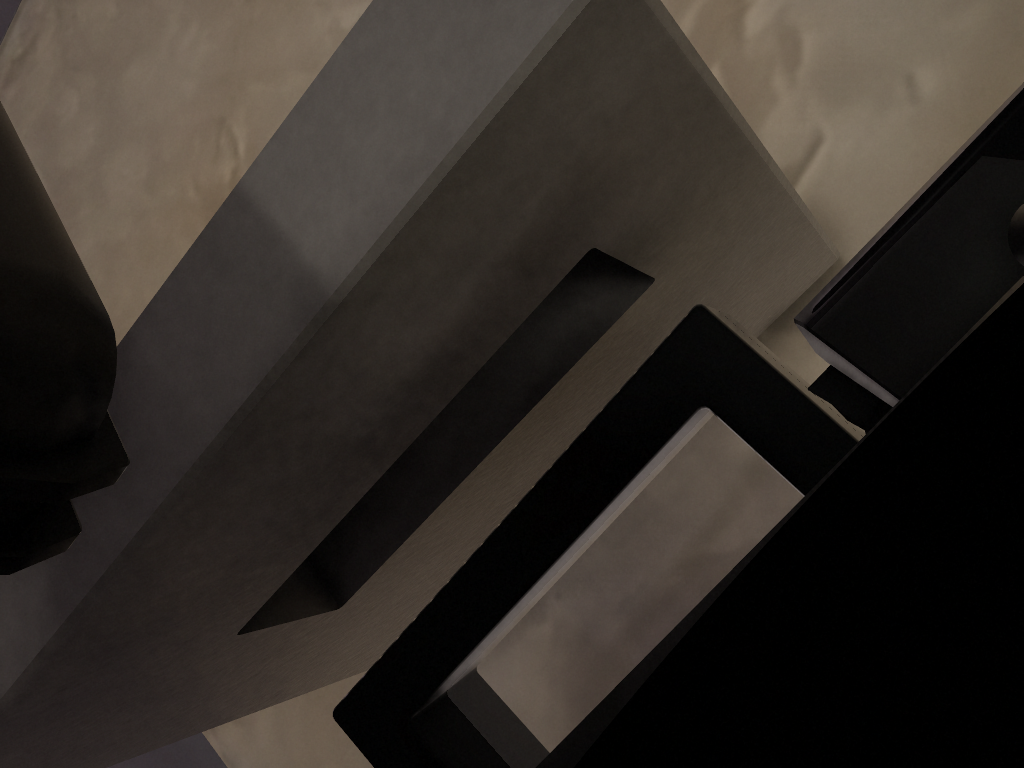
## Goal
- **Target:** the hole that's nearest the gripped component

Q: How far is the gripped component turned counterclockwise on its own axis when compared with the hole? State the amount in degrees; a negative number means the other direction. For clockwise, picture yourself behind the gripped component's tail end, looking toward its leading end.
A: -1
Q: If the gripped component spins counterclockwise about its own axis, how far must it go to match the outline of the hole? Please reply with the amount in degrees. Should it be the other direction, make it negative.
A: 1
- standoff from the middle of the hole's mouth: 13 mm
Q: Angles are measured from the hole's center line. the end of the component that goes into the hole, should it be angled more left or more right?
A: right
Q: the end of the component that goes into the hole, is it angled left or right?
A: left
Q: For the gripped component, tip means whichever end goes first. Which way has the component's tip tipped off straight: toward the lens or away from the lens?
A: Toward the lens, by 6°.
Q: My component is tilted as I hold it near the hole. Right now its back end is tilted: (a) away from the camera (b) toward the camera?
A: a
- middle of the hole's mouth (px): (444, 458)
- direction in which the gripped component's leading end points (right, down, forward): [-0.69, -0.68, 0.25]
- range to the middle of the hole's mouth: 12.0 cm
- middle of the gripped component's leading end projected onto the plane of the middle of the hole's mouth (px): (469, 437)
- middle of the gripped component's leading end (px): (527, 511)
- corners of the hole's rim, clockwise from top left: (592, 246), (656, 279), (340, 608), (234, 636)
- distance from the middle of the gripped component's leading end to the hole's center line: 4 mm
